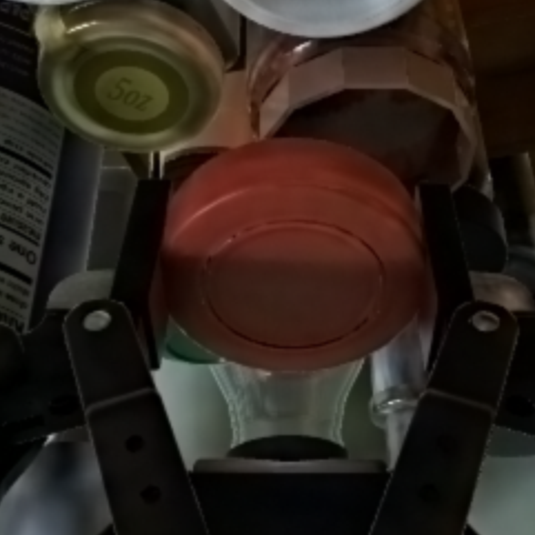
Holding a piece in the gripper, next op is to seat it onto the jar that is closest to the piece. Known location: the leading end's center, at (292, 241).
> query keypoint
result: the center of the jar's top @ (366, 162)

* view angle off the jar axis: 49.2°
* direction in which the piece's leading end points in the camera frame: [-0.03, -0.69, 0.73]
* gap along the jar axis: 17.7 mm
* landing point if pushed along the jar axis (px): (291, 178)
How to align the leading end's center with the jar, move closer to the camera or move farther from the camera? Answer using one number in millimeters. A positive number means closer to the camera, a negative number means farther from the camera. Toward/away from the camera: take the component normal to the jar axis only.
4.1
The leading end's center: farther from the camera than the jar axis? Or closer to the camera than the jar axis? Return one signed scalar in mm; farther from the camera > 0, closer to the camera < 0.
4.1
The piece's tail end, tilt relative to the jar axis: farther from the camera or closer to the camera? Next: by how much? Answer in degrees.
11.9° closer
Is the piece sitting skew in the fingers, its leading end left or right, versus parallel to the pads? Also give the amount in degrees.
1.0° left
